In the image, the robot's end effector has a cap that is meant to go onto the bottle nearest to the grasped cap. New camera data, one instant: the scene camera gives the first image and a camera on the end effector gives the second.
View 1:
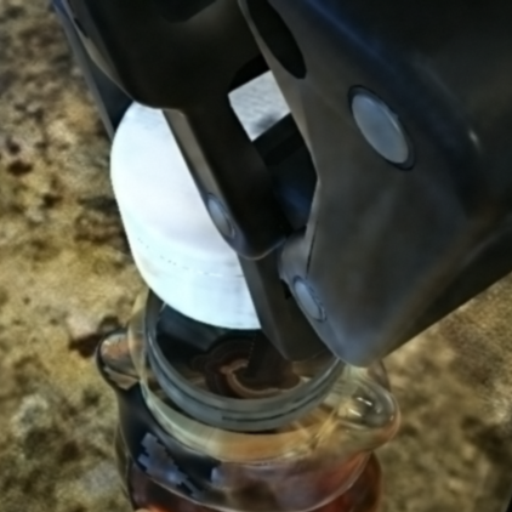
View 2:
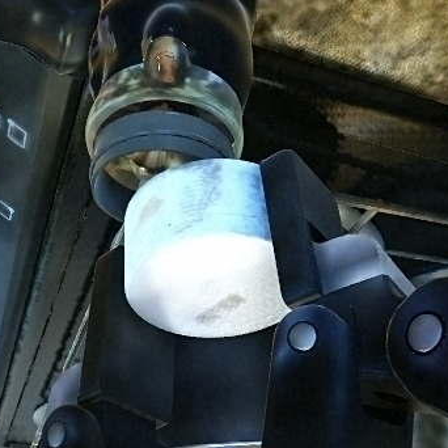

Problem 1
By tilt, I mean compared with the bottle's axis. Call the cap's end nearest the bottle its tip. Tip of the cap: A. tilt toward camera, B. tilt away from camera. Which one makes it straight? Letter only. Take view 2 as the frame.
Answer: A
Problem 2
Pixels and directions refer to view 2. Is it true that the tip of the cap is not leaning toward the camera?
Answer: Yes
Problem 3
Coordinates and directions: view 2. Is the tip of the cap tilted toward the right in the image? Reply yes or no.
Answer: no
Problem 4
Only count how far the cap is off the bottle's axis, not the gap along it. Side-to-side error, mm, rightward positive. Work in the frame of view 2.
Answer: 12.5 mm
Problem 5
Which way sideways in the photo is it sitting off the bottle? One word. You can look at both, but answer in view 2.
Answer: right
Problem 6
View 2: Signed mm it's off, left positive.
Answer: -12.5 mm
